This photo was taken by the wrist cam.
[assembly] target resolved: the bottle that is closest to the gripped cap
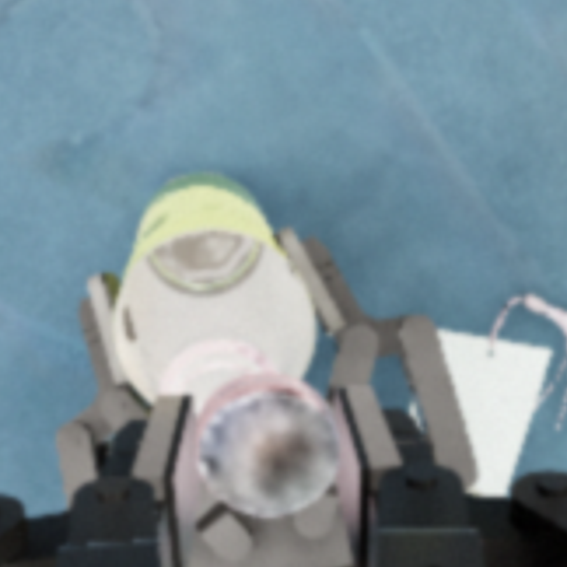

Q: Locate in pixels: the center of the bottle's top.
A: [223, 411]

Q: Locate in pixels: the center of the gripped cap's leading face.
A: [265, 437]

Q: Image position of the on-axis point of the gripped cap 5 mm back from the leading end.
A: [265, 448]

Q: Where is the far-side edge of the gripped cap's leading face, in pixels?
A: [265, 499]

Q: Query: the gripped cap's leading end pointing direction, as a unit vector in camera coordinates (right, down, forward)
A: [0.03, -0.20, 0.98]

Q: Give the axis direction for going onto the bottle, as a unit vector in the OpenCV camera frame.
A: [0.01, -0.18, 0.98]

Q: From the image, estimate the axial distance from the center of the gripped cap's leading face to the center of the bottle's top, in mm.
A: 30

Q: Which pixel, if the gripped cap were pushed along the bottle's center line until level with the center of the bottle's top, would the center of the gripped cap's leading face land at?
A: [261, 386]

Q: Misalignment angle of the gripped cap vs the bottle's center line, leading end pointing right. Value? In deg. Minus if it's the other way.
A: 1

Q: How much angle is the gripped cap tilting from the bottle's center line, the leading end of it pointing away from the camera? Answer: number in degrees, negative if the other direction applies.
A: -1

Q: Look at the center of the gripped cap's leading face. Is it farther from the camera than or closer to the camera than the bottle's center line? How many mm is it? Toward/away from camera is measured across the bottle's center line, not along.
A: 6 mm closer

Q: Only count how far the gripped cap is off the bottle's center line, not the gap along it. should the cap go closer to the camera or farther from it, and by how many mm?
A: farther from the camera, 6 mm

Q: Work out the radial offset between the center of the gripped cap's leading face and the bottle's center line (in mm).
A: 11
